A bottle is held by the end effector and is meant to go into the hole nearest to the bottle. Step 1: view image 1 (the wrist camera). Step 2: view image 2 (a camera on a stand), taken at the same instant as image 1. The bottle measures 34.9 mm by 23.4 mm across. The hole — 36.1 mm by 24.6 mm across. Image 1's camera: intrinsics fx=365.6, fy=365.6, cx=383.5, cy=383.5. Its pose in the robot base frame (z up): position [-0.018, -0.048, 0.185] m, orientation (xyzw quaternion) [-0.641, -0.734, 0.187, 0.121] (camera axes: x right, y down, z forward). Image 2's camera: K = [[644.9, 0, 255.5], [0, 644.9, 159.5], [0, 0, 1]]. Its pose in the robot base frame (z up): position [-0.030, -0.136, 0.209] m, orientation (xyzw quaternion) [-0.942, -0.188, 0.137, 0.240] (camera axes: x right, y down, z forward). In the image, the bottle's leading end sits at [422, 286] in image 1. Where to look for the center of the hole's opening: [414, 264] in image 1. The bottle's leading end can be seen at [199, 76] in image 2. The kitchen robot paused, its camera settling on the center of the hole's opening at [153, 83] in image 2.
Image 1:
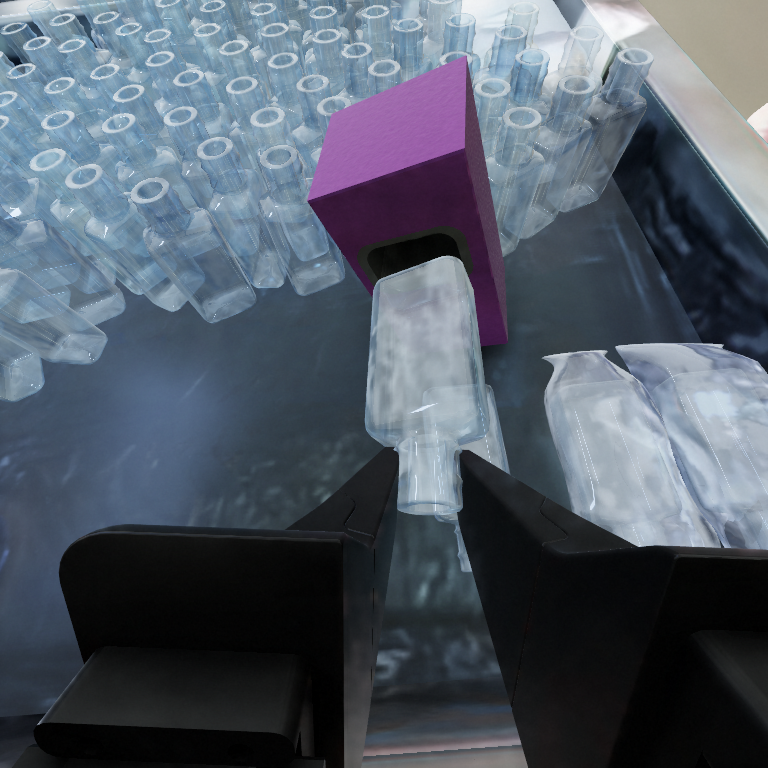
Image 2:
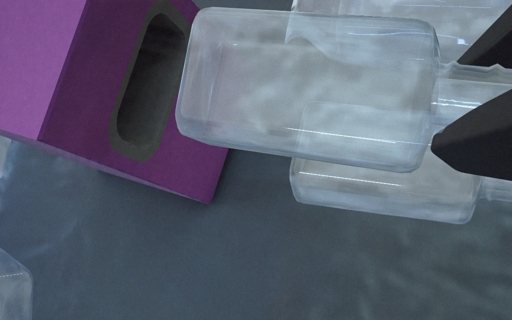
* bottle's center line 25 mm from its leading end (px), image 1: [424, 339]
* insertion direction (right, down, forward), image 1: [0.11, -0.90, 0.42]
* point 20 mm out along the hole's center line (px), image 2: [217, 99]
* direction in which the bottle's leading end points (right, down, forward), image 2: [-0.92, -0.14, 0.37]
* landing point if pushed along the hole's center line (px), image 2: [156, 66]
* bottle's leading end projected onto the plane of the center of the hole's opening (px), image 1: [424, 259]
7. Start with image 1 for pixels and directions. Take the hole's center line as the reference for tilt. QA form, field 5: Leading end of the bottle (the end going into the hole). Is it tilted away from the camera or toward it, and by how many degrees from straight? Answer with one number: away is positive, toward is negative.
5.3°
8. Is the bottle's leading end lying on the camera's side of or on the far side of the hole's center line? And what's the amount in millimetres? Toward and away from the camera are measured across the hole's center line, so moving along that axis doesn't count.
3 mm to the camera's side
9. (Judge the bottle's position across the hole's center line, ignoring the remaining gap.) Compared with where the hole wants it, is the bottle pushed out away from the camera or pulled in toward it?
Pulled in
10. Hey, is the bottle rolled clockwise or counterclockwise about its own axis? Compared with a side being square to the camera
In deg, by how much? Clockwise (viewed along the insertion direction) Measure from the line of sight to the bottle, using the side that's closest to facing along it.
20.6 degrees counterclockwise
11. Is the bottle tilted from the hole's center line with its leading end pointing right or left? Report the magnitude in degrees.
4.3 degrees left
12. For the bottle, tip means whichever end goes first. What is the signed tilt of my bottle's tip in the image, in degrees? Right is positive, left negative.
-4.3°
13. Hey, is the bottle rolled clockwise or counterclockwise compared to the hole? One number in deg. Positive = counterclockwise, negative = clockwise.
+4.1
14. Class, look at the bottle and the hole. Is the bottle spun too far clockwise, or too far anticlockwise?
anticlockwise
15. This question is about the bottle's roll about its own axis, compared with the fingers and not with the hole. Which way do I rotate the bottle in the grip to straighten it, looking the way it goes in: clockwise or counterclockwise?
clockwise
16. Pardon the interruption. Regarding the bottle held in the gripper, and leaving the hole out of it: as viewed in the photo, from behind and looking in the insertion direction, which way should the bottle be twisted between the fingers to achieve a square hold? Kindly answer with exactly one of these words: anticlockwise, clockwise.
clockwise
